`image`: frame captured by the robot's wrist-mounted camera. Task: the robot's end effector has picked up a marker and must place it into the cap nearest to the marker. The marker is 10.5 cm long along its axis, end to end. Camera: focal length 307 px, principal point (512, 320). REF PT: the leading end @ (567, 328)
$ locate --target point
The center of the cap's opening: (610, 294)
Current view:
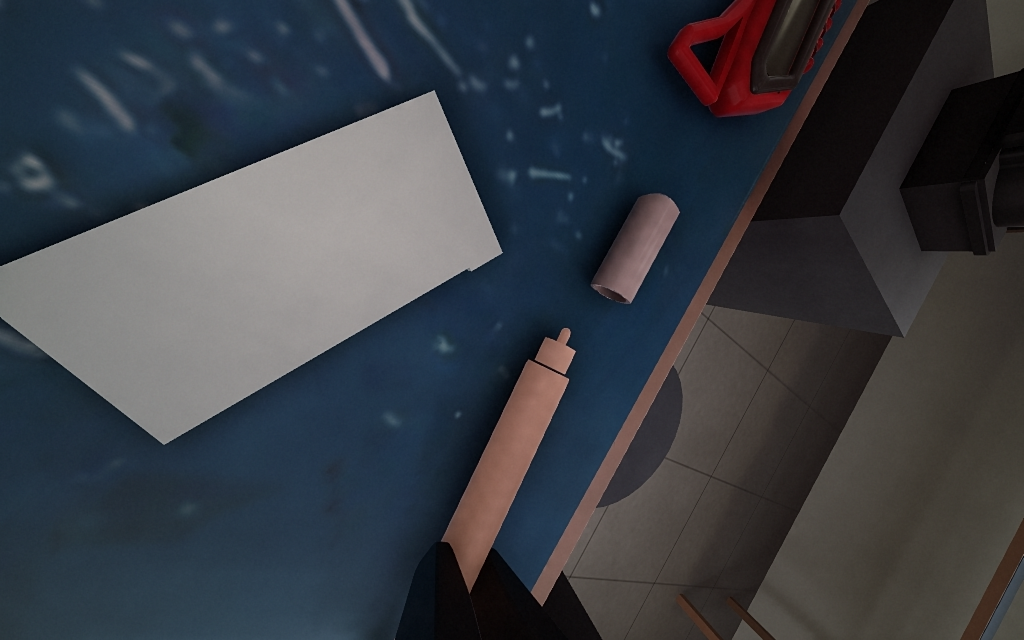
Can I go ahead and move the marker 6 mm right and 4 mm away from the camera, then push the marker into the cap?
No. Swing the marker's back end 3° left and 4° away from the camera, pivoting on its leading end. Then make that move, and push it straight in.
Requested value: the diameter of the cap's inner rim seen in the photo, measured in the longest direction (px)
35 px
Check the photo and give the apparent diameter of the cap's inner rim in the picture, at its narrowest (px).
8 px
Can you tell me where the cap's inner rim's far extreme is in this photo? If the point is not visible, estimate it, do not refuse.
(607, 297)
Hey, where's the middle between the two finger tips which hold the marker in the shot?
(461, 552)
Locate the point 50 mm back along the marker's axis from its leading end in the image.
(485, 503)
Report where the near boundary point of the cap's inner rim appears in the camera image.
(612, 290)
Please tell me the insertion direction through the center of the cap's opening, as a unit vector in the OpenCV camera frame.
[0.48, -0.88, 0.01]
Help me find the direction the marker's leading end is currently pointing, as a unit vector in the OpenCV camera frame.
[0.44, -0.89, 0.09]
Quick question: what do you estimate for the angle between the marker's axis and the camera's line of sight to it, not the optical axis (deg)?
82°
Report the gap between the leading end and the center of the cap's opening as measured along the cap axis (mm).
14 mm
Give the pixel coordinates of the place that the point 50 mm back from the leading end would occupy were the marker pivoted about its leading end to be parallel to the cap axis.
(478, 490)
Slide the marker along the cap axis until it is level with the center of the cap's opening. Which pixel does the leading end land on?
(593, 281)
